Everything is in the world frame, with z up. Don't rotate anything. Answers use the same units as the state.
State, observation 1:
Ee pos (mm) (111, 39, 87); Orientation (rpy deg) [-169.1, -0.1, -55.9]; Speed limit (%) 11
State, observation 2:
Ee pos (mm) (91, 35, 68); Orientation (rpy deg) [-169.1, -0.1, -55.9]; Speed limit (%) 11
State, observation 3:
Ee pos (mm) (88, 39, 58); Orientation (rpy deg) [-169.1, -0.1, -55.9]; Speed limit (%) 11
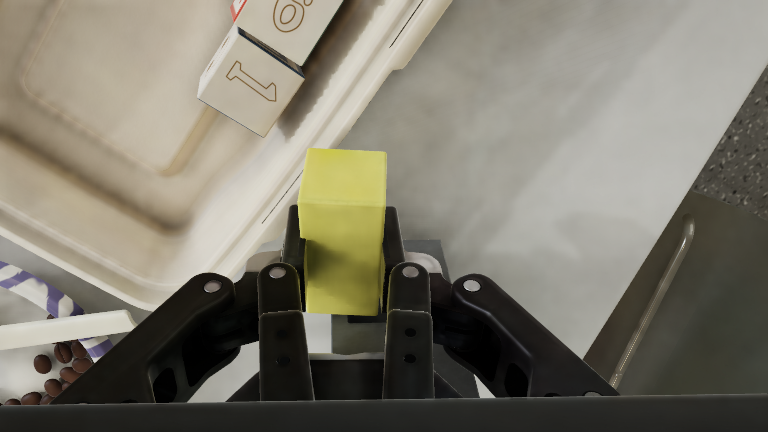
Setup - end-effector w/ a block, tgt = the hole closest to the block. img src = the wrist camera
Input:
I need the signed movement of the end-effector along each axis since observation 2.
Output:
(-3, 4, -10)
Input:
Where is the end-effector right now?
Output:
(88, 39, 58)
